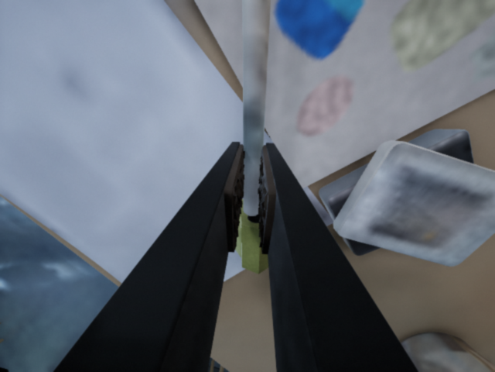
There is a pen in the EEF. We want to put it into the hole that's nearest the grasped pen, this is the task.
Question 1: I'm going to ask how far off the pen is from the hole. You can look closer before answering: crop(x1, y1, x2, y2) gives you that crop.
crop(210, 150, 310, 250)
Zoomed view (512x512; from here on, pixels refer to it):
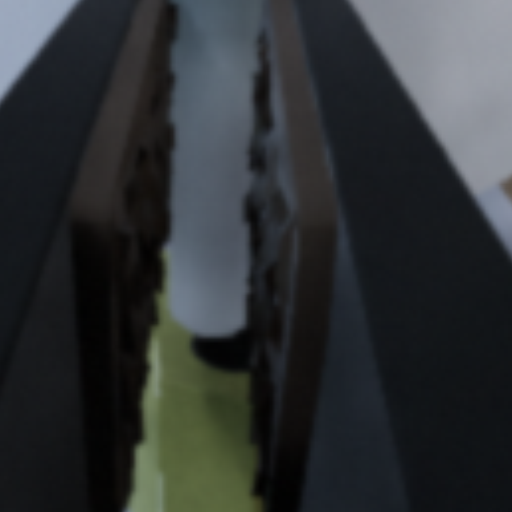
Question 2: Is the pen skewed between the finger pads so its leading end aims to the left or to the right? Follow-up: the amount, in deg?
right, 1 deg
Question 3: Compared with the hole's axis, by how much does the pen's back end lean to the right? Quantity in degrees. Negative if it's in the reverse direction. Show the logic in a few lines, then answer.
Leading end at [212, 322]
30 mm back along its center line: [218, 72]
If it were straight, that would be at [216, 70]
The difference has a component of 2.4 px to the right
At about 9.79 px/mm, that's 2.4 / 9.79 = 0.2 mm
Its back end leans asin(0.2 / 30) = 0° that way
So: 0
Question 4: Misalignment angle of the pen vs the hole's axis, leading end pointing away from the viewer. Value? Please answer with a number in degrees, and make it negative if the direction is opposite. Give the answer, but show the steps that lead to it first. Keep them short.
If it were straight, the pen would be seen about 58° from end-on
It's seen about 56° from end-on
Its back end leans 58 - 56 = 2° toward the viewer, so its leading end points away from the viewer
So: 2
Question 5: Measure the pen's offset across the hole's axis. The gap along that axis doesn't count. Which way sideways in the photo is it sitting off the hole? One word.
left
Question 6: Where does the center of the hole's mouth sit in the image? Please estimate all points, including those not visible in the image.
[240, 343]
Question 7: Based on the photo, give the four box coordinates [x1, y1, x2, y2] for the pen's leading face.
[173, 301, 252, 345]
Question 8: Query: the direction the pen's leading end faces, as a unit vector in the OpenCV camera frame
[-0.01, 0.92, 0.39]
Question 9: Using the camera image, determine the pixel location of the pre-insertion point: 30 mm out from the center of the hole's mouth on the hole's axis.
[247, 97]
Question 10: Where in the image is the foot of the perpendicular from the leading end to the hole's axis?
[240, 323]
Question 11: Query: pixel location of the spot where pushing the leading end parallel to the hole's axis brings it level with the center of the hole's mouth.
[212, 343]
